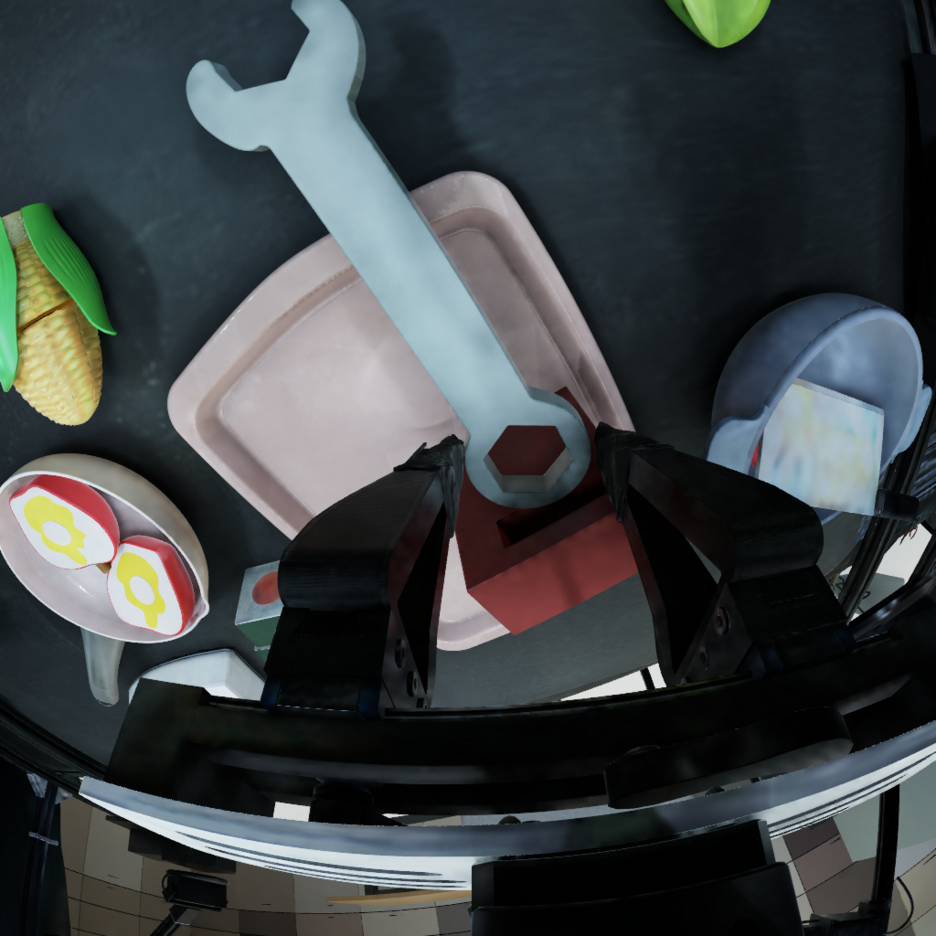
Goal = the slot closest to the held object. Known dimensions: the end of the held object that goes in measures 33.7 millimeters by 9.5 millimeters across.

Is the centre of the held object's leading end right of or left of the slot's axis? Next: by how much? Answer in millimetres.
Right, 3.1 mm
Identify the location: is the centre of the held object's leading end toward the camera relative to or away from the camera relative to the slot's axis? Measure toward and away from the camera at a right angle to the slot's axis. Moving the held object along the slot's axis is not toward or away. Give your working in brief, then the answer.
Leading end at [553, 493], slot at [550, 507]
Gap along the axis ≈ 0.7 mm
Pushed straight in, it lands at [553, 494]
Its miss has a component of 8.6 px away from the camera
Scale that way ≈ 2.16 px/mm
Offset = 8.6 / 2.16 = 4.0 mm
Final answer: Away
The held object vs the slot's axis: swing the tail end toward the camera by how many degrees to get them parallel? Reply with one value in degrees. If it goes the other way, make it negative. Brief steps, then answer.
Leading end at [553, 493]
50 mm back along its center line: [475, 367]
If it were straight, that would be at [475, 376]
The difference has a component of 8.3 px away from the camera
At about 1.66 px/mm, that's 8.3 / 1.66 = 5.0 mm
Its tail end leans asin(5.0 / 50) = 6° that way, so its leading end points toward the camera
Final answer: 6
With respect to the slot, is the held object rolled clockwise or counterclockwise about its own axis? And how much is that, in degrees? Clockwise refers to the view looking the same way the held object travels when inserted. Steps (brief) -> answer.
Across its leading end, its midline runs from [532, 502] to [573, 483]
Matched to the slot, that would run from [533, 504] to [573, 482]
So it's rolled about 6° clockwise
Final answer: Clockwise, 6 degrees
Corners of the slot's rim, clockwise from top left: [495, 521], [594, 466], [609, 491], [504, 549]
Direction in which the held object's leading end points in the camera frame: [0.51, 0.71, 0.49]
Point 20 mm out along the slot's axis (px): [523, 466]
